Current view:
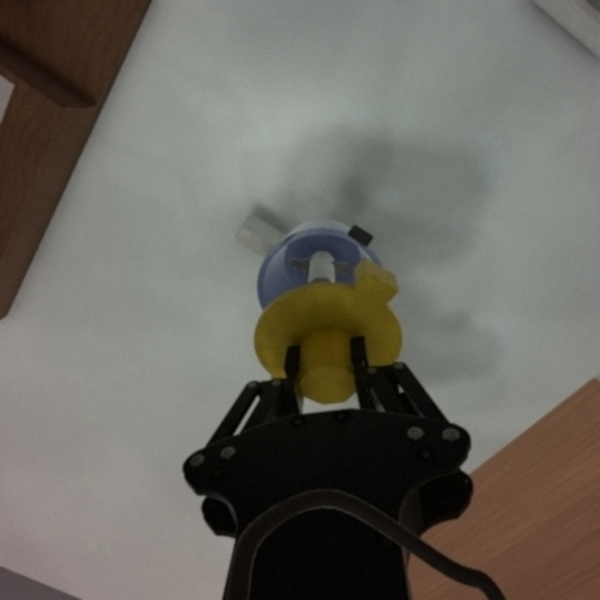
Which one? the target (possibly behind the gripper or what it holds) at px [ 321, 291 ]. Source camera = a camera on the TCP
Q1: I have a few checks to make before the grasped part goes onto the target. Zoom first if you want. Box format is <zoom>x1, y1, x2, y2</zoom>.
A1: <zoom>240, 180, 500, 440</zoom>
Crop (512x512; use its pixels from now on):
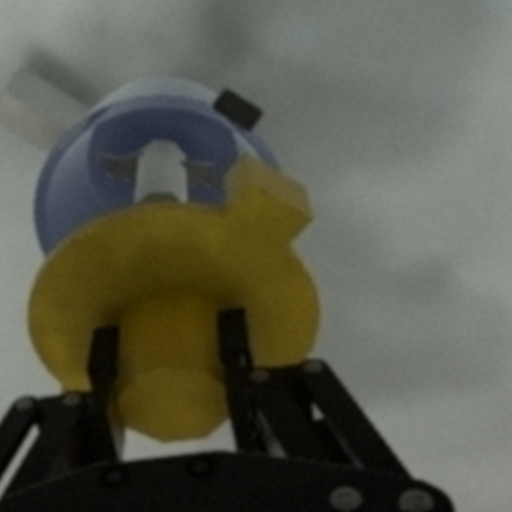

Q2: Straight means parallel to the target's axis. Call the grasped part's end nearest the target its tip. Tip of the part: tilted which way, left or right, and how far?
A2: 2° to the left

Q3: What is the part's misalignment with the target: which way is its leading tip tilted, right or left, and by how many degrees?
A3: Left, 2 degrees

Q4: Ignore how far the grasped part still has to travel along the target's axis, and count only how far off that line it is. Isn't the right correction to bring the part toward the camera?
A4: Yes

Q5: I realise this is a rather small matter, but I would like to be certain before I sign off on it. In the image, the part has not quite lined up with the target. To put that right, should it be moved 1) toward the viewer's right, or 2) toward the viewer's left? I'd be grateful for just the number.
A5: 2

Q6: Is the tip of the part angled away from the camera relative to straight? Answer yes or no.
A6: no

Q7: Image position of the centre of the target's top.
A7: [160, 219]

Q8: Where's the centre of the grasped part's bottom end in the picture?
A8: [171, 292]

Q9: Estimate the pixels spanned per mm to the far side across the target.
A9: 3.4

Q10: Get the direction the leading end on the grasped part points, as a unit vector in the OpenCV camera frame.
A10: [0.03, -0.62, 0.78]

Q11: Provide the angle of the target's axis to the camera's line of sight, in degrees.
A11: 25 deg

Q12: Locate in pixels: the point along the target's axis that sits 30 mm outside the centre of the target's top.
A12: [158, 274]

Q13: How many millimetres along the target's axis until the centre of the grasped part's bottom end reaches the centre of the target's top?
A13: 21 mm

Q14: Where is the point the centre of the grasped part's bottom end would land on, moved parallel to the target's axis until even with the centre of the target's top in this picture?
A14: [171, 253]
